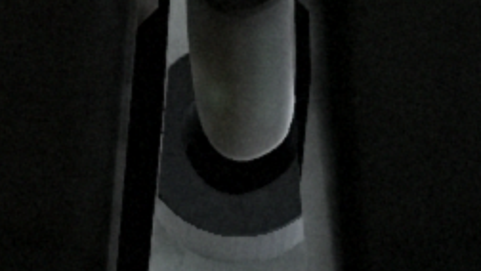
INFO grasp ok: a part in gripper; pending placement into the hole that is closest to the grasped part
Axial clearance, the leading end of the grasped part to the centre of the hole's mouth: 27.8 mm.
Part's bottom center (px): (245, 118)
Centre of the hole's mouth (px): (239, 135)
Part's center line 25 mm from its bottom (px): (244, 76)
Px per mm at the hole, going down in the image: 6.8
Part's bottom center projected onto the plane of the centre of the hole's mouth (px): (243, 155)
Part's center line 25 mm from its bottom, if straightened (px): (247, 78)
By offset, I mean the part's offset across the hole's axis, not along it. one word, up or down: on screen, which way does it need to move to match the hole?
up
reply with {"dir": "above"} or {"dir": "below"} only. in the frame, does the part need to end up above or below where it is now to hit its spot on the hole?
{"dir": "above"}
